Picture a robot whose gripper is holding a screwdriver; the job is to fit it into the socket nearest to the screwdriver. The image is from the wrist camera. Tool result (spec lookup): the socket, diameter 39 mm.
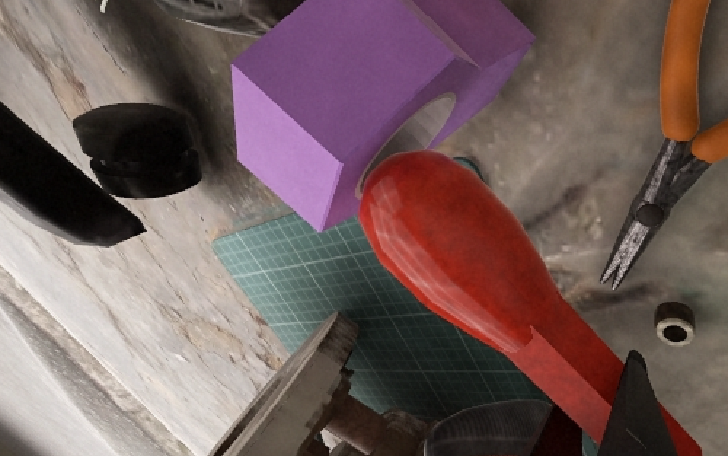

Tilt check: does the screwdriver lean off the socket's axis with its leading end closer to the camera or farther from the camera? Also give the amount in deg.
6° farther

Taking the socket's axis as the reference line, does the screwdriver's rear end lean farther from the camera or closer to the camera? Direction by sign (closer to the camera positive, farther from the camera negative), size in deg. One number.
6

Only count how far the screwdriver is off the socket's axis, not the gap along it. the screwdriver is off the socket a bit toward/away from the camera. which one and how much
toward, 10.9 mm

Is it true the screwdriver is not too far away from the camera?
Yes

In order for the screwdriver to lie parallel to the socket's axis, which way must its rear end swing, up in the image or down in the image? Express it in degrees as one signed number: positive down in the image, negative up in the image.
-3

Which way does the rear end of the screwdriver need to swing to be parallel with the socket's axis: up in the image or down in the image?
up
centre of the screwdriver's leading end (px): (384, 171)
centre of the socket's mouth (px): (407, 147)
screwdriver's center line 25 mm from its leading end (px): (448, 236)
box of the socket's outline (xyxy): [359, 97, 452, 194]
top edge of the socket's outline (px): (452, 101)
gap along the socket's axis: 0.0023 m
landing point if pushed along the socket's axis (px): (378, 165)
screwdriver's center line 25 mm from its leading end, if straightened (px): (451, 233)
